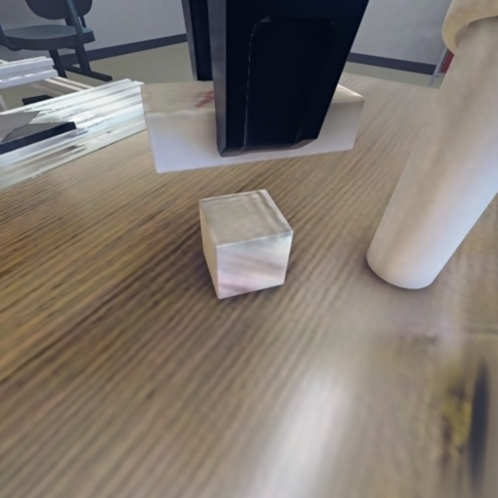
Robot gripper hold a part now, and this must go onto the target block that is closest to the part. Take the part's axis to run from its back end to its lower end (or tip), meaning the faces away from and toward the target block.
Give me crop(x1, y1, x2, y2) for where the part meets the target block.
crop(90, 40, 370, 320)
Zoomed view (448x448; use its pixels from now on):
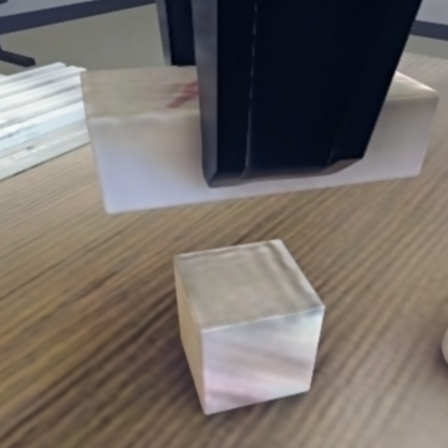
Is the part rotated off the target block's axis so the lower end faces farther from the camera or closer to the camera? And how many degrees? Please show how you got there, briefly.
Lower end at [252, 163]
10 mm back along its center line: [253, 110]
If it were straight, that would be at [253, 111]
The difference has a component of 0.5 px farther from the camera
At about 1.89 px/mm, that's 0.5 / 1.89 = 0.3 mm
Its back end leans asin(0.3 / 10) = 2° that way, so its lower end points closer to the camera
So: Closer, 2°
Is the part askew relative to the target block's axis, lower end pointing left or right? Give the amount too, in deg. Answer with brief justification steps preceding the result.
Lower end at [252, 163]
10 mm back along its center line: [253, 110]
If it were straight, that would be at [253, 111]
The difference has a component of 0.6 px left
At about 5.37 px/mm, that's 0.6 / 5.37 = 0.1 mm
Its back end leans asin(0.1 / 10) = 1° that way, so its lower end points right
So: Right, 1°
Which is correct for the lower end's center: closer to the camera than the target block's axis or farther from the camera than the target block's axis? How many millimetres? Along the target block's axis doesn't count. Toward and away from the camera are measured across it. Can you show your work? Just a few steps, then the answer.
Lower end at [252, 163], target block at [244, 278]
Gap along the axis ≈ 25.1 mm
Pushed straight on, it lands at [249, 265]
Its miss has a component of 12.9 px farther from the camera
Scale that way ≈ 2.56 px/mm
Offset = 12.9 / 2.56 = 5.0 mm
So: Farther, 5.0 mm
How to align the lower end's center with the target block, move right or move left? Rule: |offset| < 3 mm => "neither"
neither
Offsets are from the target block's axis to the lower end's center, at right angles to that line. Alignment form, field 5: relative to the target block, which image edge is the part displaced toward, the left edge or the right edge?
Right edge
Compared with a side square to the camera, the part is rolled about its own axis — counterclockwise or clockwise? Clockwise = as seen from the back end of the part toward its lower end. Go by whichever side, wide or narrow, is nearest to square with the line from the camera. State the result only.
Counterclockwise
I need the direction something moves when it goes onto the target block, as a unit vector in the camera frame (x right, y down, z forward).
[-0.03, 0.72, 0.70]
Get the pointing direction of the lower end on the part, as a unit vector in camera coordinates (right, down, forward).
[-0.02, 0.74, 0.68]
